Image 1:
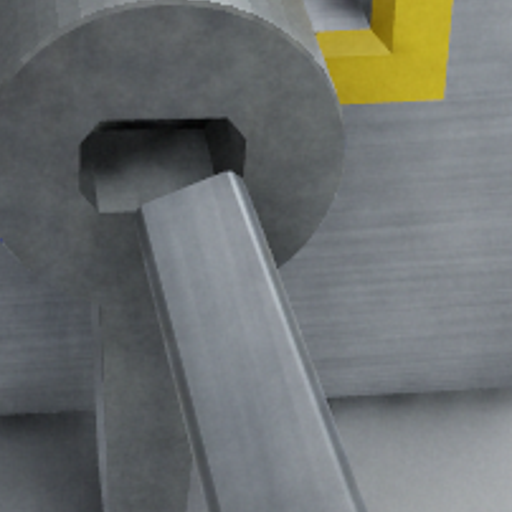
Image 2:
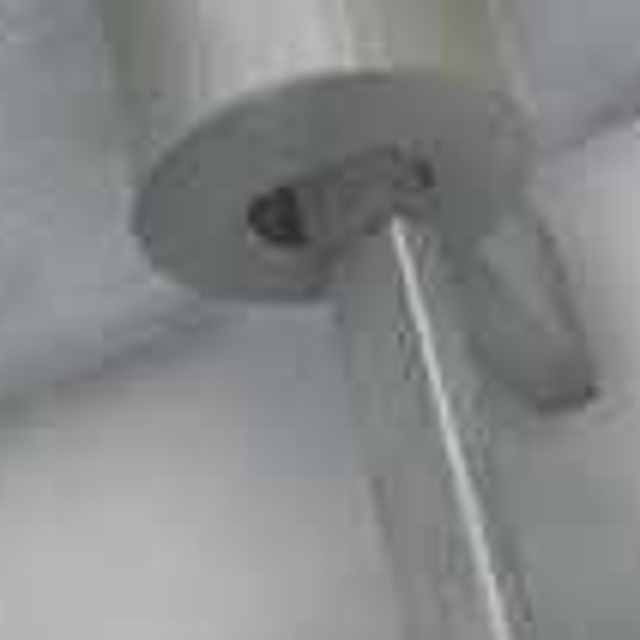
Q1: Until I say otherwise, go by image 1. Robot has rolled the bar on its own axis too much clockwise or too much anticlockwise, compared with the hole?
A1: anticlockwise

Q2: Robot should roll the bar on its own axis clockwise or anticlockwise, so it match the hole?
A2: clockwise

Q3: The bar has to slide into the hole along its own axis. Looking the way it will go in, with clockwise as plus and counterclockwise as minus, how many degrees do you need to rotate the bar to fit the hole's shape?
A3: +22°

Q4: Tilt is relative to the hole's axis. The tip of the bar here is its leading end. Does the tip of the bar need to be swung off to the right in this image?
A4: Yes.

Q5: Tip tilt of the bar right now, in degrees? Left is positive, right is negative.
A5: +3°

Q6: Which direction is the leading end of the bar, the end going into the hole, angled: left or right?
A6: left

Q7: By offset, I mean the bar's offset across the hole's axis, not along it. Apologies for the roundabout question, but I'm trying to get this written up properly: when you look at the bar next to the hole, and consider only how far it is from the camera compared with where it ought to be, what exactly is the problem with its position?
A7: It's too far from the camera

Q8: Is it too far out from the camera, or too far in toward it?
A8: Too far out from the camera, 0.9 mm.

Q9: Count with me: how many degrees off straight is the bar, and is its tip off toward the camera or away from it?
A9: 5 degrees, away from the camera.

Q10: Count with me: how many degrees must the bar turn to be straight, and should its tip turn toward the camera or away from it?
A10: 5 degrees, toward the camera.

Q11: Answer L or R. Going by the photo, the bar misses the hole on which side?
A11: R
